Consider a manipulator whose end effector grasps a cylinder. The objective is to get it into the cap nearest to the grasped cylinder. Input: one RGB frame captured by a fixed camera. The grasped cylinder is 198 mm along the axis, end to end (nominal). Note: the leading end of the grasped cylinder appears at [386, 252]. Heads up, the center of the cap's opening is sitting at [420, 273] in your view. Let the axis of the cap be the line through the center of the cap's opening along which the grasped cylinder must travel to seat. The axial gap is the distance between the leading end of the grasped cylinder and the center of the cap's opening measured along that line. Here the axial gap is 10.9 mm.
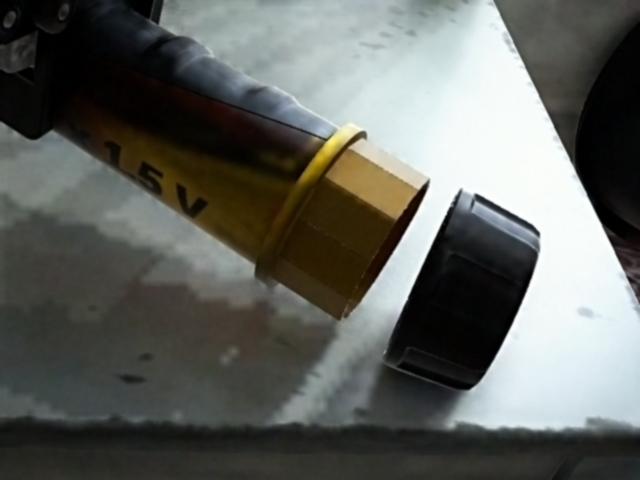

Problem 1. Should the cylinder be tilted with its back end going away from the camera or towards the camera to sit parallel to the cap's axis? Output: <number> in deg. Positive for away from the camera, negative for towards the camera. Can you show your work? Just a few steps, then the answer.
If it were straight, the cylinder would be seen about 92° from end-on
It's seen about 95° from end-on
Its back end leans 95 - 92 = 3° away from the camera, so its leading end points towards the camera
=> -3
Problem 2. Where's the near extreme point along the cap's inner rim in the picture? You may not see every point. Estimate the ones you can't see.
[422, 274]
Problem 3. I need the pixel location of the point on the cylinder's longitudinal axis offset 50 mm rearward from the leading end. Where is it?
[233, 158]
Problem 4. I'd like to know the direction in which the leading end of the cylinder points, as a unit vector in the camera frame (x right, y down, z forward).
[0.84, 0.52, -0.15]
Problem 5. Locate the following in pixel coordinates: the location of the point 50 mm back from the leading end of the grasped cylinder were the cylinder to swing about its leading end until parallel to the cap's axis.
[220, 177]
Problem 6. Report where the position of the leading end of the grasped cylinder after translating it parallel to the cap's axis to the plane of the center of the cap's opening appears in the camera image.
[422, 268]
